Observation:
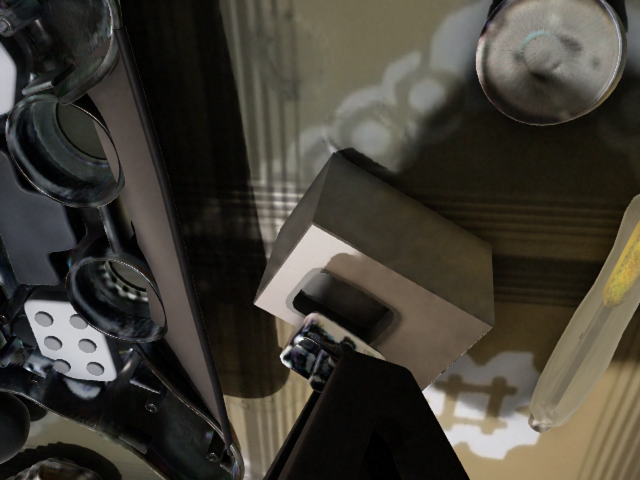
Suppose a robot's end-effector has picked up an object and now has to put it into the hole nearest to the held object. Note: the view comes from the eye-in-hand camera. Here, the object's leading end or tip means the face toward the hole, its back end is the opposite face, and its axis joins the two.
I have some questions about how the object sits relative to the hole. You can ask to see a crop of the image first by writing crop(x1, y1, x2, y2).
crop(240, 160, 480, 400)
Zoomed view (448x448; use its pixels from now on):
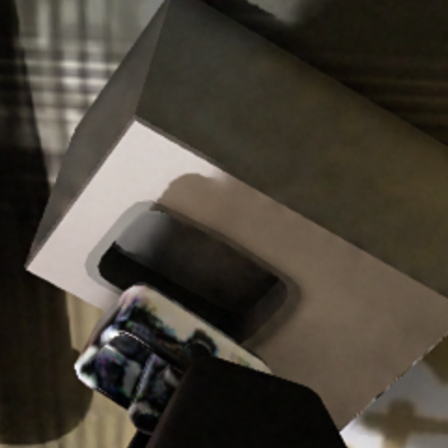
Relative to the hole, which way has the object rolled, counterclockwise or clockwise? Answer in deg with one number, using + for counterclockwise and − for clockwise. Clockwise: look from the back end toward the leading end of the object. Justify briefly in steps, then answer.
Across its leading end, its midline runs from (111, 301) to (256, 394)
Matched to the hole, that would run from (111, 301) to (256, 394)
So it's rolled about 0°
Answer: 0
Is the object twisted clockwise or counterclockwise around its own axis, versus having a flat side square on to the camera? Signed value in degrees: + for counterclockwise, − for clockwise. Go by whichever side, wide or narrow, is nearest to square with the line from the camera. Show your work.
Across its leading end, its midline runs from (111, 301) to (256, 394)
Square to the camera, that would run from (103, 316) to (267, 380)
So it's rolled about 17° clockwise
Answer: -17
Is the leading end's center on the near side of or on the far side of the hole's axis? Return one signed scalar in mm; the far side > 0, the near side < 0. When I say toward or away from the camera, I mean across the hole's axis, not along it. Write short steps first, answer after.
Leading end at (184, 348), hole at (193, 278)
Gap along the axis ≈ 18.5 mm
Pushed straight in, it lands at (207, 238)
Its miss has a component of 42.0 px to the near side
Scale that way ≈ 6.14 px/mm
Offset = 42.0 / 6.14 = 6.8 mm
Answer: -6.8
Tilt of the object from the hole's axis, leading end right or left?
Right
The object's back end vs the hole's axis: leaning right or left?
Left
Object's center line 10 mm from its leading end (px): (159, 414)
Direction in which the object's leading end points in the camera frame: [0.28, -0.56, 0.78]
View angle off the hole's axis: 43°
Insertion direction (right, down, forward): [0.17, -0.59, 0.79]
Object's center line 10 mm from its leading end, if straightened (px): (170, 417)
